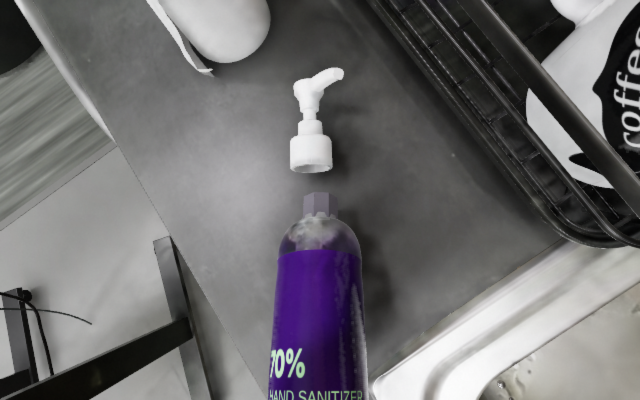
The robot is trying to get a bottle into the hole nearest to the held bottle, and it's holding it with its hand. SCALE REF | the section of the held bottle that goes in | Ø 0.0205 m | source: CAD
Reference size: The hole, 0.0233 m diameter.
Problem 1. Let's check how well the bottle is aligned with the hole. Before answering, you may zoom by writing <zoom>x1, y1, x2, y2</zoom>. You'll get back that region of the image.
<zoom>210, 130, 440, 360</zoom>
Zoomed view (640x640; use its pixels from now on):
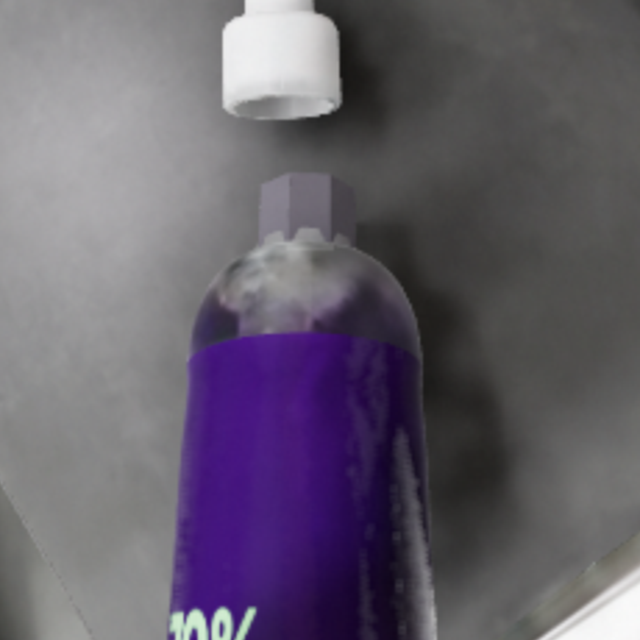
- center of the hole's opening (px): (282, 107)
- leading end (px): (306, 195)
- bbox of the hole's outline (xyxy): [232, 96, 332, 117]
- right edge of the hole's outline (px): (333, 105)
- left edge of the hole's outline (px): (231, 109)
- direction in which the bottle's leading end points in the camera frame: [0.01, -0.89, 0.46]
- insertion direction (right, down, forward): [-0.04, -0.99, 0.12]
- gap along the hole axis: 21 mm
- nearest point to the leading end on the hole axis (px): (286, 199)
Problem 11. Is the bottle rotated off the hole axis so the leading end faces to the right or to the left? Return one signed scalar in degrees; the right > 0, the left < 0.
3
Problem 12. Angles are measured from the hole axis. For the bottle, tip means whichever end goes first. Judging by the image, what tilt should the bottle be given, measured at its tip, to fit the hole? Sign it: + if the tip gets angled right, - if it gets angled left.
-3°
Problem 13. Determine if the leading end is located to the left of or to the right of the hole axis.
right
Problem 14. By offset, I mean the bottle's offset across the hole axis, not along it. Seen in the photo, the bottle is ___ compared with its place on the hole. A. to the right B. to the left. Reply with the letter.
A
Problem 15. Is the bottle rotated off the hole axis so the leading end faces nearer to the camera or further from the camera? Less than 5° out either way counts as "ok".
further
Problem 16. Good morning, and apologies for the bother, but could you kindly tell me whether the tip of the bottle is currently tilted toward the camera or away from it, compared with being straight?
Away
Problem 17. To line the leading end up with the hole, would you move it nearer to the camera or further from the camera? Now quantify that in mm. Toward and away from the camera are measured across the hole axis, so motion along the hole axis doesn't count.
Can't tell exactly from this view: probably between 4 mm nearer and 9 mm further. A closer look or another angle would help.
